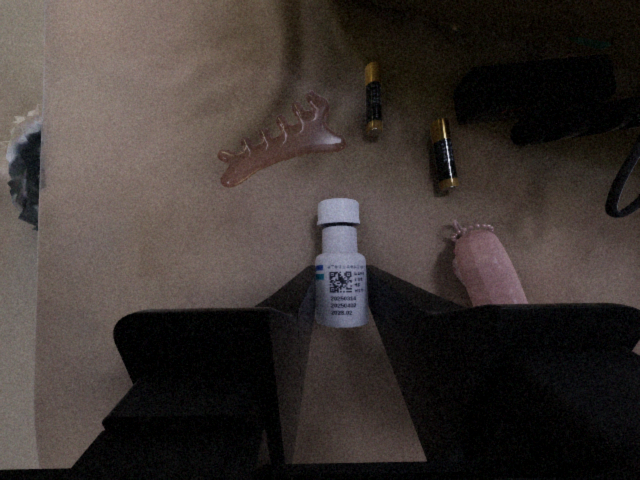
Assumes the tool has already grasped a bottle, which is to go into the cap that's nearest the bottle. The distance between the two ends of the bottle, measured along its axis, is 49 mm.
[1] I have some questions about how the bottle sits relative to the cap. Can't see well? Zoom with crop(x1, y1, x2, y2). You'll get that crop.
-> crop(250, 200, 410, 360)
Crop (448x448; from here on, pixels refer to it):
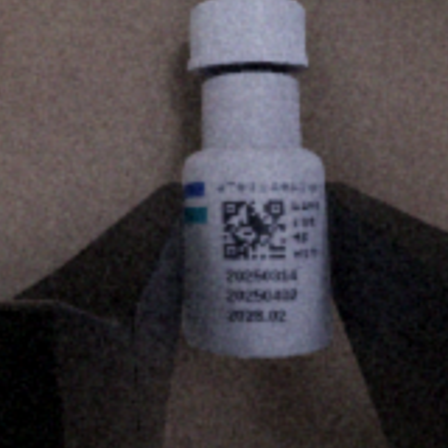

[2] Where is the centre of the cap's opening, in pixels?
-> (247, 70)

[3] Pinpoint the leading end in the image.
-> (249, 85)

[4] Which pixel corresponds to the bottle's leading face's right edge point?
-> (297, 83)

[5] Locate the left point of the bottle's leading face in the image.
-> (202, 87)

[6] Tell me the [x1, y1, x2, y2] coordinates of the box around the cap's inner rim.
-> [196, 63, 298, 76]

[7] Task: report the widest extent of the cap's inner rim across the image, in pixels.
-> 102

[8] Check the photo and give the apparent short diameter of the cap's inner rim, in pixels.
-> 13

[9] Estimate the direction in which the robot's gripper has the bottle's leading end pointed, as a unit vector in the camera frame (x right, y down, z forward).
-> [-0.01, -0.98, 0.22]

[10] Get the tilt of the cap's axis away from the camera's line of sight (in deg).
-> 82

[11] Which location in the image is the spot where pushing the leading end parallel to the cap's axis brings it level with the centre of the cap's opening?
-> (249, 67)

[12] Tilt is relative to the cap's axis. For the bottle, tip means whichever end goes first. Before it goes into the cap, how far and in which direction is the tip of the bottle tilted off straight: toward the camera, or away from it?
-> 9° away from the camera

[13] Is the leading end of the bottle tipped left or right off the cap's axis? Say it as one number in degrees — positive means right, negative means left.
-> -1

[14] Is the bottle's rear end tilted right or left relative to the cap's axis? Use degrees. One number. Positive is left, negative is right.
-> -1

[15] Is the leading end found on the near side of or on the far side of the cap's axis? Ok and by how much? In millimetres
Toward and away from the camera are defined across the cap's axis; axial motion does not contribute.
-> Can't tell exactly from this view: probably between 20.0 mm to the near side and 2.0 mm to the near side. A closer look or another angle would help.

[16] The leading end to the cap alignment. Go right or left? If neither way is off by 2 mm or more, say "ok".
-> ok
